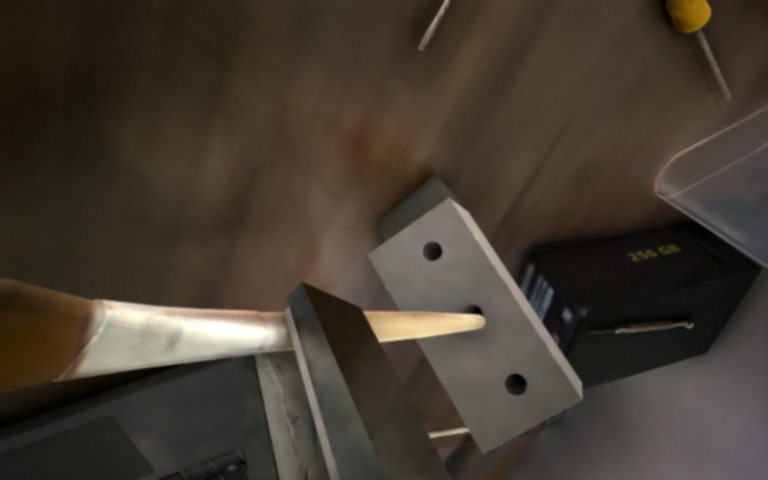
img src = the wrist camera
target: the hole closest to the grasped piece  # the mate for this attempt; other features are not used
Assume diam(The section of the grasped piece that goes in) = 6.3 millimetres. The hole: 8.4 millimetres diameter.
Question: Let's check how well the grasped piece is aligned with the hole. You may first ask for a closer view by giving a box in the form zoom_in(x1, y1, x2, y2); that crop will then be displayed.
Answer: zoom_in(440, 260, 540, 360)
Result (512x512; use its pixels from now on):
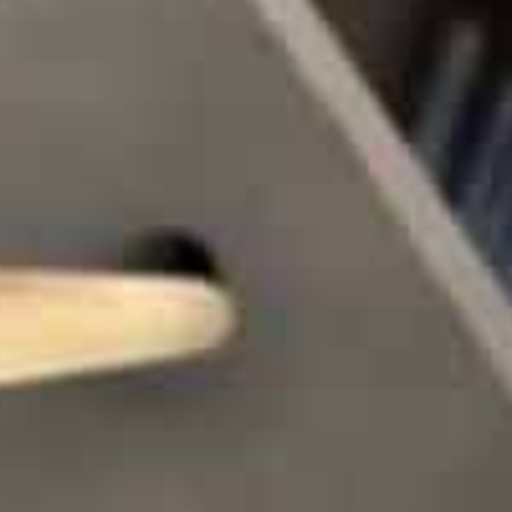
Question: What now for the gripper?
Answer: Swing the grasped piece's back end 8 deg to the right, pivoting on its leading end. Move the grasped piece 4 mm to the left and 2 mm toward the top of the picture. Then push it straight in.
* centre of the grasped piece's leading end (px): (205, 315)
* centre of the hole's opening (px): (165, 281)
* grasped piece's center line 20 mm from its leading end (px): (117, 320)
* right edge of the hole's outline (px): (218, 282)
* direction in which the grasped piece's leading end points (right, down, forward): [0.47, 0.12, 0.87]
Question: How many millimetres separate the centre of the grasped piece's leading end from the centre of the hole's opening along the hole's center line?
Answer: Unclear from nearly end-on: about 0 to 19 mm. A look from the side would settle it.
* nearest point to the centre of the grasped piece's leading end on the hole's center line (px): (148, 285)
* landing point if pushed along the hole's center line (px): (220, 311)
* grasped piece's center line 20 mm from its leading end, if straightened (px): (153, 329)
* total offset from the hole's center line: 5 mm
